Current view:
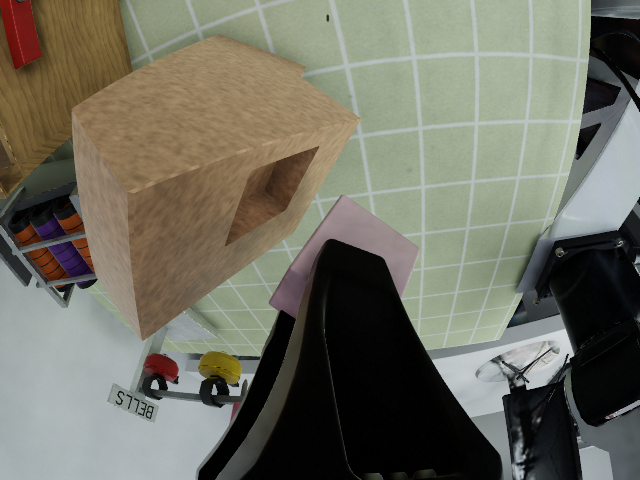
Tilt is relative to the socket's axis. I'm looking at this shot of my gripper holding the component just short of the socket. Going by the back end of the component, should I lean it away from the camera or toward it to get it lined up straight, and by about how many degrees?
Toward the camera, 8°
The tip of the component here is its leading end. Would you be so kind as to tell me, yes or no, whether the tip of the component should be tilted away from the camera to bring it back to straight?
Yes
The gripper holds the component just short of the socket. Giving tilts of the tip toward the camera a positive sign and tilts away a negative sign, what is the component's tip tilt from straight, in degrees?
+8°
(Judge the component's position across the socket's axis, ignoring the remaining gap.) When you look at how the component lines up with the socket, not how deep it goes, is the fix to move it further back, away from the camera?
Yes
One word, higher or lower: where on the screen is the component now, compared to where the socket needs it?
lower
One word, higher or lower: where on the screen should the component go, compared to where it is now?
higher
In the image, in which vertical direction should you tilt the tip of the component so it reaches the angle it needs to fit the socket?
Up
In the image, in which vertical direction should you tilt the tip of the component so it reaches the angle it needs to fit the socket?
Up
